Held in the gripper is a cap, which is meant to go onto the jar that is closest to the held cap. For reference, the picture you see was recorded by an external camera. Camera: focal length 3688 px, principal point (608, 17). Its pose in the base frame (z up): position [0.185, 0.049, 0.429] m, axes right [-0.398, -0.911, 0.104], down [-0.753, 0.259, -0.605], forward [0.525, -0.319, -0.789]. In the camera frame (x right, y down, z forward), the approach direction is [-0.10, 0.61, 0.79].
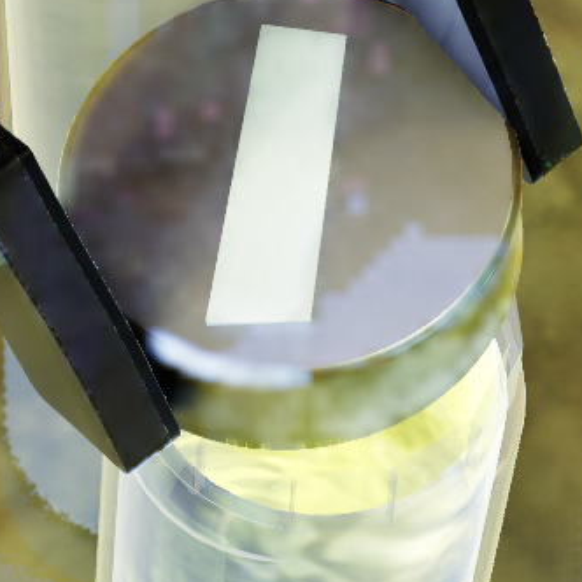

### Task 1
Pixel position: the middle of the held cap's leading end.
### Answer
(292, 245)
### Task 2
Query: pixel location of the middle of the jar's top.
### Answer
(325, 315)
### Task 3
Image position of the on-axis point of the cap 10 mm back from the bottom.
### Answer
(287, 193)
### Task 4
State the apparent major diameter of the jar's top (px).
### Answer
396
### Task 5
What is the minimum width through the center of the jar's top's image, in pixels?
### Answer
330
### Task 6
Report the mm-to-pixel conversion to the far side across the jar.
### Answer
8.5
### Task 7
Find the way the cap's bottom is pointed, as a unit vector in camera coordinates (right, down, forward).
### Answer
[-0.02, 0.56, 0.83]
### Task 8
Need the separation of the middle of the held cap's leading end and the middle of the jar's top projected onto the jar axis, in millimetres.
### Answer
5.0
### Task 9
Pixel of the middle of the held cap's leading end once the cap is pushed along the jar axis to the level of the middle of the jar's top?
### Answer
(290, 273)
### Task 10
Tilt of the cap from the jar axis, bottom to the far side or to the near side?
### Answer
far side
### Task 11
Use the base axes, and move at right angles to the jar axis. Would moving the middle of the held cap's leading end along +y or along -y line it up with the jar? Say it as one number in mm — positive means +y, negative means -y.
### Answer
-1.5
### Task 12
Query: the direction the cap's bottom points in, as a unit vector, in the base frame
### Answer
[0.03, -0.10, -0.99]
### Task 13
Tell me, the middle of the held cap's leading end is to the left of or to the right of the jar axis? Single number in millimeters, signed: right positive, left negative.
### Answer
-3.7
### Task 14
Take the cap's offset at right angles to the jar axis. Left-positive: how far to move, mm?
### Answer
-3.7 mm
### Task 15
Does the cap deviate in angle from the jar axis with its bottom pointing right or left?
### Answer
right
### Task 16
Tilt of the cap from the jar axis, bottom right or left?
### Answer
right
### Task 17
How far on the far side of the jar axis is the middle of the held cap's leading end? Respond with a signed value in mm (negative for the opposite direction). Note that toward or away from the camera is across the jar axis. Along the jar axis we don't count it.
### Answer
4.7
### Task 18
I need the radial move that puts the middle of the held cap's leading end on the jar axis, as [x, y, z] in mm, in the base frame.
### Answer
[-5.8, -1.5, 0.0]
